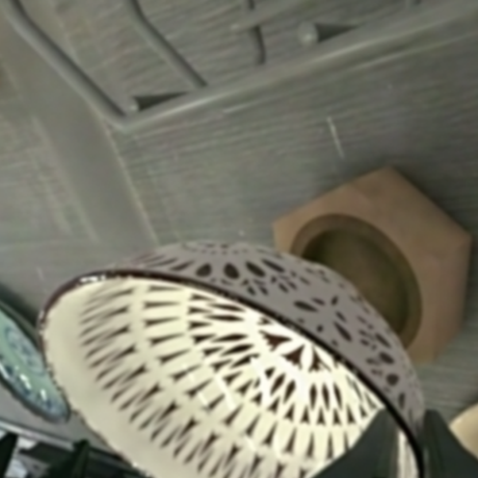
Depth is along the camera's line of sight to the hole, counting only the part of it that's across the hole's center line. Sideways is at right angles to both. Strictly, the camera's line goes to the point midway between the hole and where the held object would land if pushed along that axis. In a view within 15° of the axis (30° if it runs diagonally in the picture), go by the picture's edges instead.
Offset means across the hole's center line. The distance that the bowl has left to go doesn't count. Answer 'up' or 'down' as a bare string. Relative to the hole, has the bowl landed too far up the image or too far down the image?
up
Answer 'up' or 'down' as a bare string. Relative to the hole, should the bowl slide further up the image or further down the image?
down
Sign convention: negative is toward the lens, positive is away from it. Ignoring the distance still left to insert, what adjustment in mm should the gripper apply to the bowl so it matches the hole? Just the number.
2.8
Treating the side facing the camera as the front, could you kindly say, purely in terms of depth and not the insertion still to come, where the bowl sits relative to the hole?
In front of it
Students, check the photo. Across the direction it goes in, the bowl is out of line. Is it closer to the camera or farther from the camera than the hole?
Closer
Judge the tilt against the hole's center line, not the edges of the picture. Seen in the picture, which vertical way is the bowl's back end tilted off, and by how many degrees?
Down, 15°
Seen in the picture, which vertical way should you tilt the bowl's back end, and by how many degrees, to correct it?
Up, 15°
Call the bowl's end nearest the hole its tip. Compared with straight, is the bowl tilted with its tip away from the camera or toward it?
It's tilted with its tip away from the camera.
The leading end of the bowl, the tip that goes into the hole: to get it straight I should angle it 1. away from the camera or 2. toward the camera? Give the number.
2
